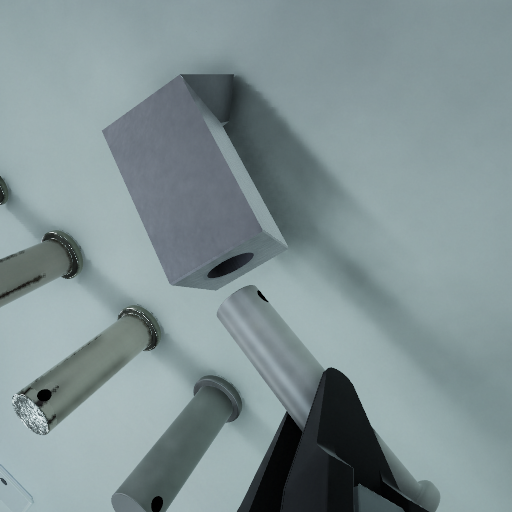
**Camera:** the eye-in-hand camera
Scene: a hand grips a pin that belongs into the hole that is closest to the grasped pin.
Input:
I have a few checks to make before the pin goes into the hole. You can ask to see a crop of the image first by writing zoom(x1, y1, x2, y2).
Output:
zoom(110, 210, 340, 440)
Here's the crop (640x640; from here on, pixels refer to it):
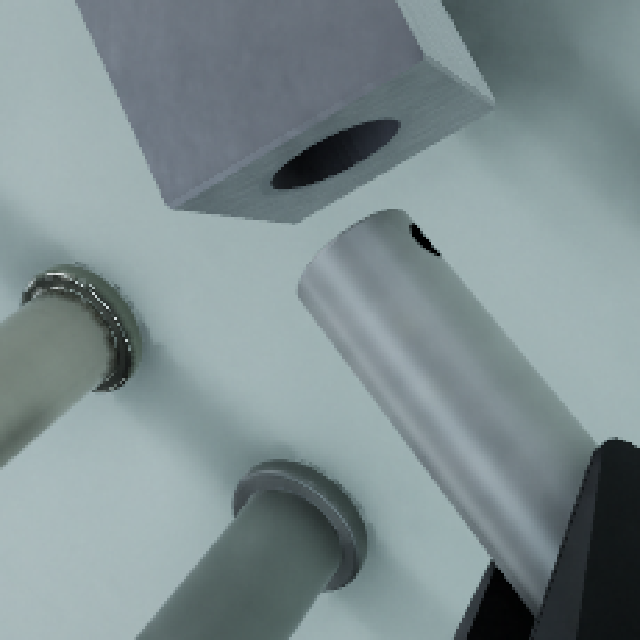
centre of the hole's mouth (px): [336, 155]
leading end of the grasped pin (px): [351, 253]
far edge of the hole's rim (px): [343, 171]
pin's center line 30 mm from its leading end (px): [548, 505]
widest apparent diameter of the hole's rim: 143 px
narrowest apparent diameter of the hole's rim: 37 px
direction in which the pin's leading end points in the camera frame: [-0.60, -0.70, 0.39]
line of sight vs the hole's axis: 75°
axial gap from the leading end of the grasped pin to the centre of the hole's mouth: 9 mm
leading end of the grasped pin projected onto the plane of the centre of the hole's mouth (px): [312, 173]

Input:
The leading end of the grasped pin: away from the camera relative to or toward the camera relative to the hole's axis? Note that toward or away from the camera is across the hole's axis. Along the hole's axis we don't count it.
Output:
away

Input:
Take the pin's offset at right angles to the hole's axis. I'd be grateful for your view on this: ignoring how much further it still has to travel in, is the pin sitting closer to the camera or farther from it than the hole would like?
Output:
farther

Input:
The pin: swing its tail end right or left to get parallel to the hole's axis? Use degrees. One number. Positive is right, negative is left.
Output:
-12

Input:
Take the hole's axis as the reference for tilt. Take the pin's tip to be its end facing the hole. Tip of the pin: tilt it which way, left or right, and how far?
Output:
12° to the right

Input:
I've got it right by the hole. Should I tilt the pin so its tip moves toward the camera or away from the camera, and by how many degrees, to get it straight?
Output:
Tip toward the camera, 10°

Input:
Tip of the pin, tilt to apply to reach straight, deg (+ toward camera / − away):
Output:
10°

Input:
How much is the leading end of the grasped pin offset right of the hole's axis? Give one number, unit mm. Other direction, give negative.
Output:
-3

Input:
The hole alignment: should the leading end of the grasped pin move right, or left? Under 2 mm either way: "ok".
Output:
right
